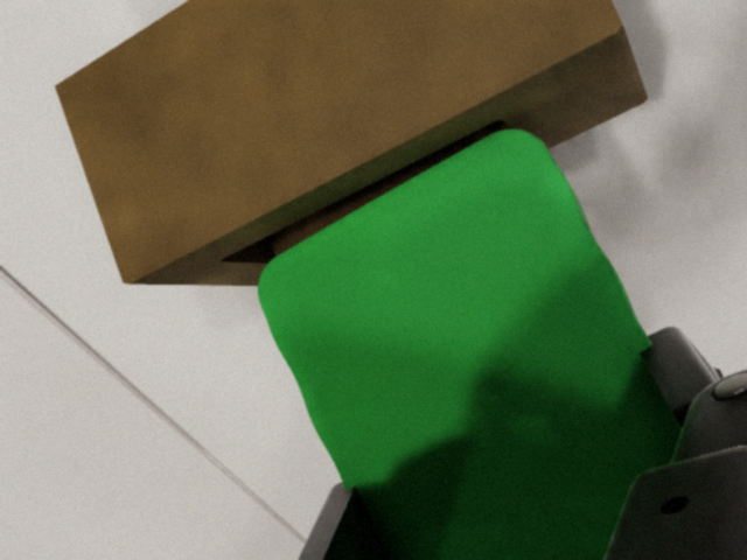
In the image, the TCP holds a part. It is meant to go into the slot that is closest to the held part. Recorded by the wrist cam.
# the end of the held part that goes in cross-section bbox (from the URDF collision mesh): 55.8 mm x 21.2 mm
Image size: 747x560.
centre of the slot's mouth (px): (373,200)
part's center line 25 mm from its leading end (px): (458,329)
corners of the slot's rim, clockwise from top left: (218,261), (501,118), (528,140), (275,264)
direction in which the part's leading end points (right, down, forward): [-0.43, -0.88, 0.18]
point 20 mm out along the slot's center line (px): (414,302)
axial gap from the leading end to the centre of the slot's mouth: 3 mm
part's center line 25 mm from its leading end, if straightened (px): (448,334)
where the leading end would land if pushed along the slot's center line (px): (389,189)
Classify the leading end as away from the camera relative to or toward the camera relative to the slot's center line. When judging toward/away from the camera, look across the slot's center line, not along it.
toward
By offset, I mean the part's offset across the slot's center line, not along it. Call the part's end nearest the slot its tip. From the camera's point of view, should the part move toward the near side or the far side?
Toward the far side.
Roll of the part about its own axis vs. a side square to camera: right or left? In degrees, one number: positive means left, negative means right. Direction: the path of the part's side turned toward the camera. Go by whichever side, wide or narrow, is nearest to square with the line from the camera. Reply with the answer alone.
10.4
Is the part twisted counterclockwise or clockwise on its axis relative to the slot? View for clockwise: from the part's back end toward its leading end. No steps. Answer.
clockwise
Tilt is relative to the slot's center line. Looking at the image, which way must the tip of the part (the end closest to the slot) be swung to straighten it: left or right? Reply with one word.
right
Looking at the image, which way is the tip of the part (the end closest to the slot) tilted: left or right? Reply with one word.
left
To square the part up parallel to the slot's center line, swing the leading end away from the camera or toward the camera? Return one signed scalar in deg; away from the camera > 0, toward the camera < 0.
-1.1
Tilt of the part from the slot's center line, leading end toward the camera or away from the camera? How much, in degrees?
away, 1.1 degrees
